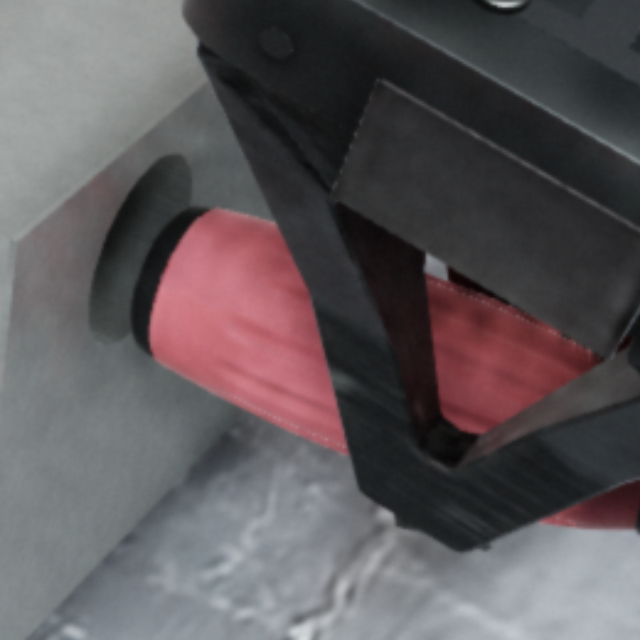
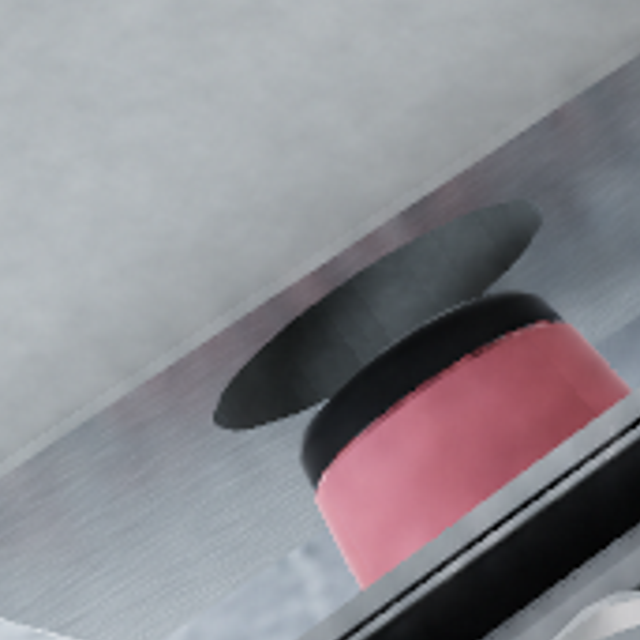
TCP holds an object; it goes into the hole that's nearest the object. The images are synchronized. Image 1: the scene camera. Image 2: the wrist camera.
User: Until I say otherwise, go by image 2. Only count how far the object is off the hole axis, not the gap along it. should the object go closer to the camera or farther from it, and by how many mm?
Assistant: closer to the camera, 2.1 mm
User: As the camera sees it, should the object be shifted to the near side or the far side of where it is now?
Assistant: the near side
